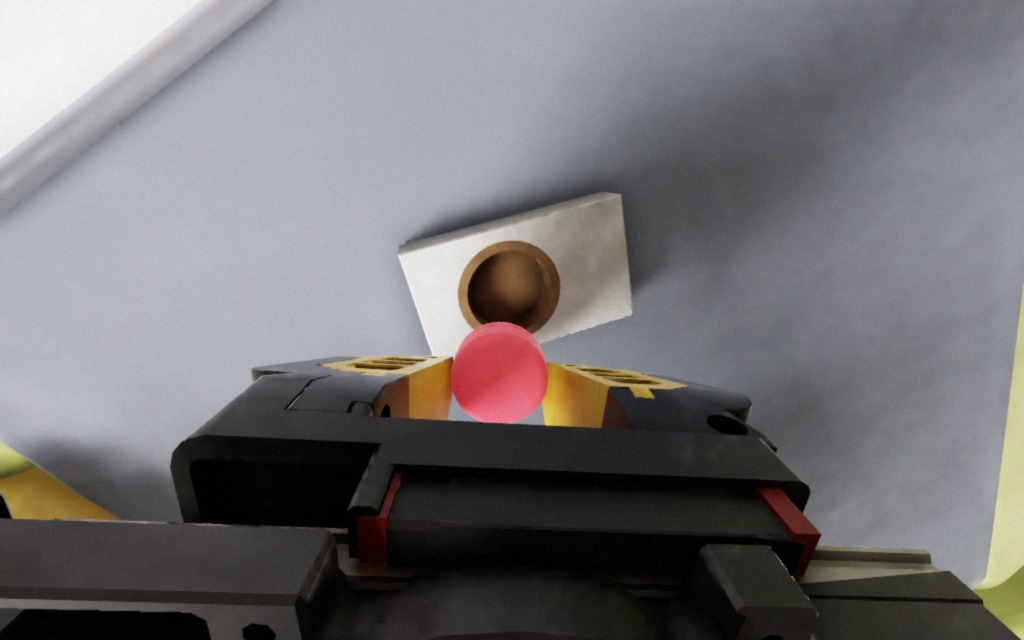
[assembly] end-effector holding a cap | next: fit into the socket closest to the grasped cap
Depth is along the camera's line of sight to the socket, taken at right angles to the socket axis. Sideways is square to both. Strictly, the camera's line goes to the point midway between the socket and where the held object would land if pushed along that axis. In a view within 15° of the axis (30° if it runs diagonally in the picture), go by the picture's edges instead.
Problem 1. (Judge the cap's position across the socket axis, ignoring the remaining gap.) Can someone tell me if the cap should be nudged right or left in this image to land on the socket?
It should be nudged right.

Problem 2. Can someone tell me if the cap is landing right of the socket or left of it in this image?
It's landing left of it.

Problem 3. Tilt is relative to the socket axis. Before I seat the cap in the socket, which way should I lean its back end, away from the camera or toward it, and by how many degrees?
Away from the camera, by 12 degrees.

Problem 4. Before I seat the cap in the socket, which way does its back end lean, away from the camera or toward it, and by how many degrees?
Toward the camera, by 12 degrees.

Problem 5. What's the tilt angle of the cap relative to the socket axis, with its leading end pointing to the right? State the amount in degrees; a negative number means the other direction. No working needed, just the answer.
7

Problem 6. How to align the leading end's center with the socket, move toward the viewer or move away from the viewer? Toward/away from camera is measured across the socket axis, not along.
Toward

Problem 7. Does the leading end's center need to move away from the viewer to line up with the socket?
No

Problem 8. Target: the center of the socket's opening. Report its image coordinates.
(510, 293)

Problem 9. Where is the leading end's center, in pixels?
(499, 364)

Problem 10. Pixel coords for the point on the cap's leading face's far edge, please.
(520, 400)

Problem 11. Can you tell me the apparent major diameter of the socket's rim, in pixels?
86 px

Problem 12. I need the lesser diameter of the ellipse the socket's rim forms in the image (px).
80 px

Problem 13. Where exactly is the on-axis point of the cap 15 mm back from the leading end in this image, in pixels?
(499, 380)

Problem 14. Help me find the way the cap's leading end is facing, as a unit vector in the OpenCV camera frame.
[-0.03, -0.24, 0.97]

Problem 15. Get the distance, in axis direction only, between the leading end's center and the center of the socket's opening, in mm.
16 mm

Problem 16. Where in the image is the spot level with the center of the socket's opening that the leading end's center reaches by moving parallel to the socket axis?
(491, 345)

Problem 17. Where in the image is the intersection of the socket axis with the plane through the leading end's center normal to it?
(521, 306)
